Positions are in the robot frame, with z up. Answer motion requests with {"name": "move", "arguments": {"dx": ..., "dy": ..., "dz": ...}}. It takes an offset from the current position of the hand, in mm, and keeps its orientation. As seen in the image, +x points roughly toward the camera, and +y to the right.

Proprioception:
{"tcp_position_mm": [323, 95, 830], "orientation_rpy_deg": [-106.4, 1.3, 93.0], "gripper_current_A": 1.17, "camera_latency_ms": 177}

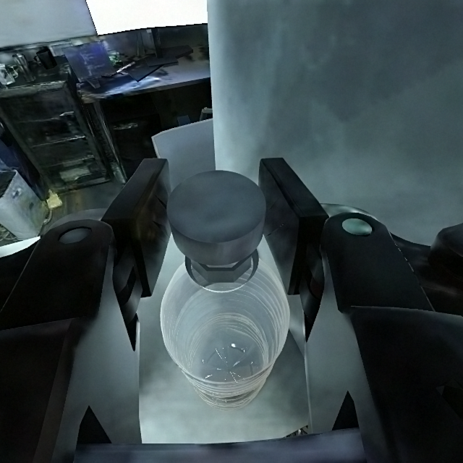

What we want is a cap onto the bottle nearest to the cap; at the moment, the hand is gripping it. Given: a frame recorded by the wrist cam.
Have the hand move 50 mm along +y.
{"name": "move", "arguments": {"dx": 0, "dy": 50, "dz": 0}}
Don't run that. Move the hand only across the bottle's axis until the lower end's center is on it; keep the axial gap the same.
{"name": "move", "arguments": {"dx": -2, "dy": 0, "dz": 0}}
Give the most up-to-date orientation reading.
[-106.4, 1.3, 93.0]
